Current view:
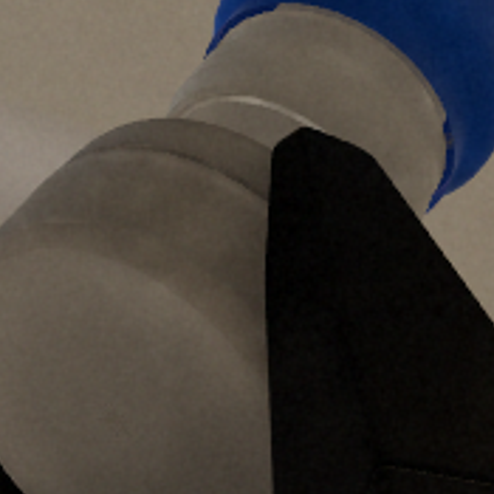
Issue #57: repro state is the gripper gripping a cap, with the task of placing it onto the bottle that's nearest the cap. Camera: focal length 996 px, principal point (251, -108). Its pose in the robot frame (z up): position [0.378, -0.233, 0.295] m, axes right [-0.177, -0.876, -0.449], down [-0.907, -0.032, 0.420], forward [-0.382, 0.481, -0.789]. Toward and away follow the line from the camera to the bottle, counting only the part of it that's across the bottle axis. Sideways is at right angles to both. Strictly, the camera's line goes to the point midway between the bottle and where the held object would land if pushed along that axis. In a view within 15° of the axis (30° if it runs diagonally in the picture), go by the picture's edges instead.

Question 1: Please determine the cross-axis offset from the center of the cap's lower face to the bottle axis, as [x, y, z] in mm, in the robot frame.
[-2.1, 1.6, 0.0]

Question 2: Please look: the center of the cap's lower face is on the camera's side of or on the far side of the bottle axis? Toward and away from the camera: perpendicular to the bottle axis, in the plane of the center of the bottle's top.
camera's side

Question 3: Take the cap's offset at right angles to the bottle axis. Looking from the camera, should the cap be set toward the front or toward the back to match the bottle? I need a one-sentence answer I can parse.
It should be set toward the back.

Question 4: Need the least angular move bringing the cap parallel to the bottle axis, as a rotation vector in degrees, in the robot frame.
[-3, -9, 0]

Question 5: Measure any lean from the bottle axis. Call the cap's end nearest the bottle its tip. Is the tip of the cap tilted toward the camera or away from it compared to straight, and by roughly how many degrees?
Away from the camera, 9°

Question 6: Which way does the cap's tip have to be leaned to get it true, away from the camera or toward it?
Toward

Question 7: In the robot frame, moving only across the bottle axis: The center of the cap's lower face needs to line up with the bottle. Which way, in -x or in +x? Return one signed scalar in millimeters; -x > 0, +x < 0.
2.1

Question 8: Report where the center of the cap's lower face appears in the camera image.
(215, 283)

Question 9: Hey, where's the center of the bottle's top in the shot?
(268, 199)

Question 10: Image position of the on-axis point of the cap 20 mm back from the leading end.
(116, 418)

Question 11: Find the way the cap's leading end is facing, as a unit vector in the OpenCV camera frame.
[0.42, -0.28, 0.86]

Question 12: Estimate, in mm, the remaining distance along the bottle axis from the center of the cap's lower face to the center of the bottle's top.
15.7 mm

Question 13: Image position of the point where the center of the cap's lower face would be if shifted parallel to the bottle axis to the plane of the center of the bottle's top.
(277, 188)

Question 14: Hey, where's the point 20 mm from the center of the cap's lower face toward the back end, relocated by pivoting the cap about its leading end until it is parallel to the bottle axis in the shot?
(112, 440)
